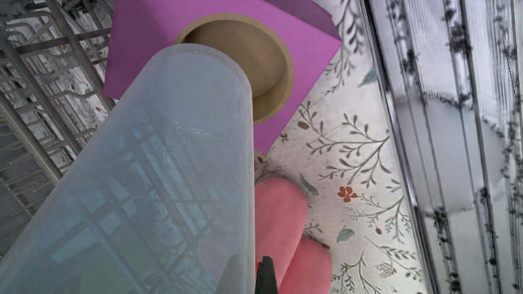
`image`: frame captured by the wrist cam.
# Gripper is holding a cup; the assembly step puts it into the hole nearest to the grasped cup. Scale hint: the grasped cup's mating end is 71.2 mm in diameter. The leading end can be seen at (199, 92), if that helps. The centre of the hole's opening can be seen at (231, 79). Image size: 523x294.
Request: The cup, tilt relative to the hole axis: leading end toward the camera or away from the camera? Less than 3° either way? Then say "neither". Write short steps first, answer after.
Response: If it were straight, the cup would be seen about 34° from end-on
It's seen about 38° from end-on
Its tail end leans 38 - 34 = 4° away from the camera, so its leading end points toward the camera
Answer: Toward

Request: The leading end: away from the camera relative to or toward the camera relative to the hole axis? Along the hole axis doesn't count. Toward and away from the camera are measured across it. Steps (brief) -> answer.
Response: Leading end at (199, 92), hole at (231, 79)
Gap along the axis ≈ 9.3 mm
Pushed straight in, it lands at (201, 84)
Its miss has a component of 14.1 px away from the camera
Scale that way ≈ 1.35 px/mm
Offset = 14.1 / 1.35 = 10.4 mm
Answer: Away

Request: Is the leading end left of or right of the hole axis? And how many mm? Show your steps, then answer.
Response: Leading end at (199, 92), hole at (231, 79)
Gap along the axis ≈ 9.3 mm
Pushed straight in, it lands at (201, 84)
Its miss has a component of 27.2 px left
Scale that way ≈ 1.58 px/mm
Offset = 27.2 / 1.58 = 17.2 mm
Answer: 17.2 mm left
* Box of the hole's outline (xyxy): [173, 19, 288, 124]
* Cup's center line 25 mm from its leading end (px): (191, 118)
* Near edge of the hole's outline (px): (247, 23)
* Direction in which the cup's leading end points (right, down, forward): [0.03, -0.73, 0.68]
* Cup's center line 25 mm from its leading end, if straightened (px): (191, 116)
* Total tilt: 5°
